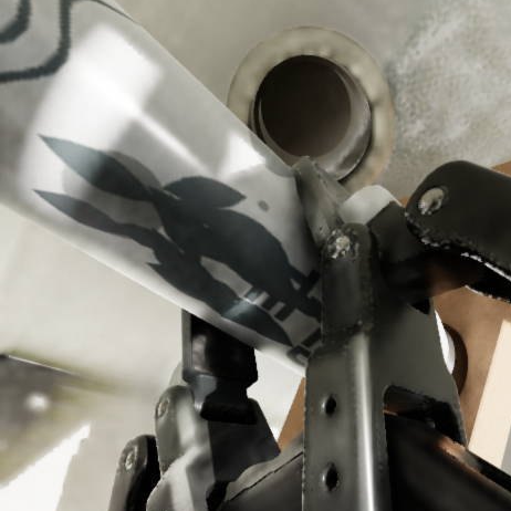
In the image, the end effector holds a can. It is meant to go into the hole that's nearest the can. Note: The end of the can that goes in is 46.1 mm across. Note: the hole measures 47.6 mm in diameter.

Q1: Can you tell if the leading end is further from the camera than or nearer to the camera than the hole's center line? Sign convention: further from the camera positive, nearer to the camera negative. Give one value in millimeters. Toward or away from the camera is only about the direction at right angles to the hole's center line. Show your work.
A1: Leading end at x=410, y=365, hole at x=422, y=370
Gap along the axis ≈ 12.1 mm
Pushed straight in, it lands at x=428, y=373
Its miss has a component of 7.3 px nearer to the camera
Scale that way ≈ 1.66 px/mm
Offset = 7.3 / 1.66 = 4.4 mm
Final answer: -4.4

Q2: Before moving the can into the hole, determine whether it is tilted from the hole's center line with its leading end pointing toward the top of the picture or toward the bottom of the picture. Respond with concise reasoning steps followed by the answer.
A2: Leading end at x=410, y=365
50 mm back along its center line: x=325, y=302
If it were straight, that would be at x=313, y=321
The difference has a component of 22.4 px toward the top of the picture
At about 2.85 px/mm, that's 22.4 / 2.85 = 7.9 mm
Its back end leans asin(7.9 / 50) = 9° that way, so its leading end points toward the bottom of the picture
Final answer: down

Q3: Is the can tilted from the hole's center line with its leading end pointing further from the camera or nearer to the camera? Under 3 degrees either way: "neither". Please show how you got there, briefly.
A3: Leading end at x=410, y=365
50 mm back along its center line: x=325, y=302
If it were straight, that would be at x=313, y=321
The difference has a component of 1.9 px nearer to the camera
At about 1.25 px/mm, that's 1.9 / 1.25 = 1.5 mm
Its back end leans asin(1.5 / 50) = 2° that way, so its leading end points further from the camera
Final answer: neither
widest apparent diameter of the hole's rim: 107 px
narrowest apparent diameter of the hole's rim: 79 px
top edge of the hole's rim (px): x=442, y=322
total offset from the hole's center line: 4.4 mm
